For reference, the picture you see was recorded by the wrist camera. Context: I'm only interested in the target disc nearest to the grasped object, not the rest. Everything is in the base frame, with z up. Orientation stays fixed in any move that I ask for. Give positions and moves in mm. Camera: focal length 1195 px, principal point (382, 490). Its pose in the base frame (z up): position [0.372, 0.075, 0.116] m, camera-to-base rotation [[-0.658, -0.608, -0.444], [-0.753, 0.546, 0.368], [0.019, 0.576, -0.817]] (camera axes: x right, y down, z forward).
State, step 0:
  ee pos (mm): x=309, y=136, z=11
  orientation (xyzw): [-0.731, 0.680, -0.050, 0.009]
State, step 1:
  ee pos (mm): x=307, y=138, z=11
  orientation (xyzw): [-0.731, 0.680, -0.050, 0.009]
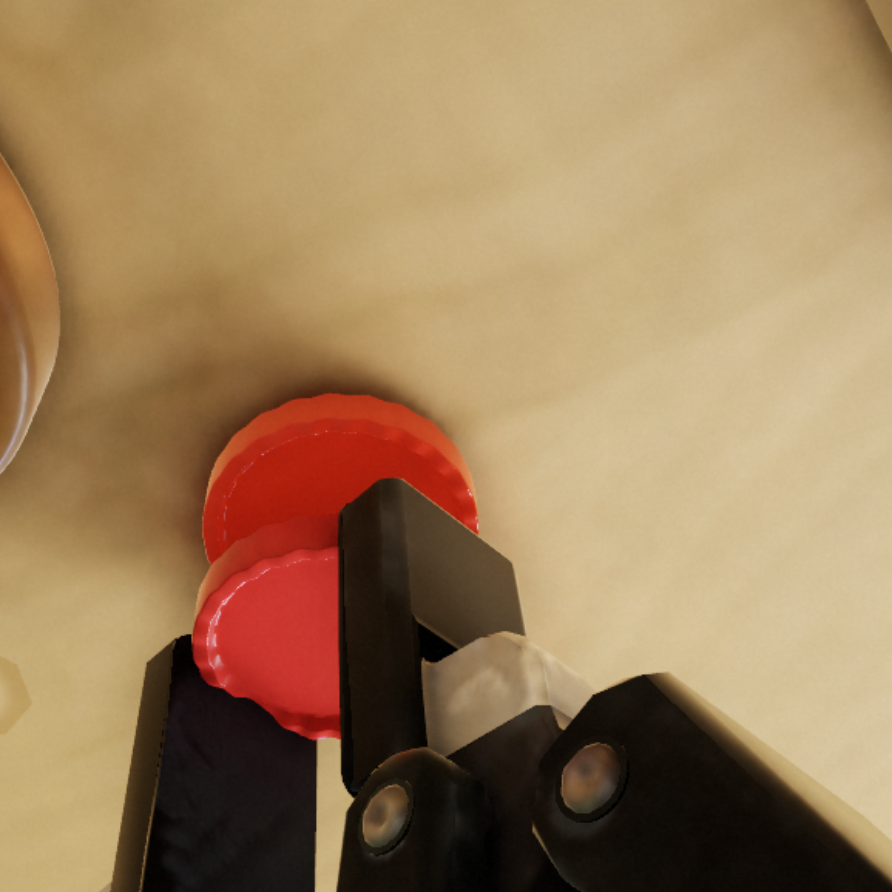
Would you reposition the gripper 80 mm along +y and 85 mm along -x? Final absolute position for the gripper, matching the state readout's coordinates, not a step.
x=222, y=218, z=11

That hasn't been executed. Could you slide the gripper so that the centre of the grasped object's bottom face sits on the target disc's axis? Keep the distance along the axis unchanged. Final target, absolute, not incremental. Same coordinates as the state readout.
x=312, y=132, z=11

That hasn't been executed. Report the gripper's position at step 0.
x=309, y=136, z=11

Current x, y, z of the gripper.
x=307, y=138, z=11
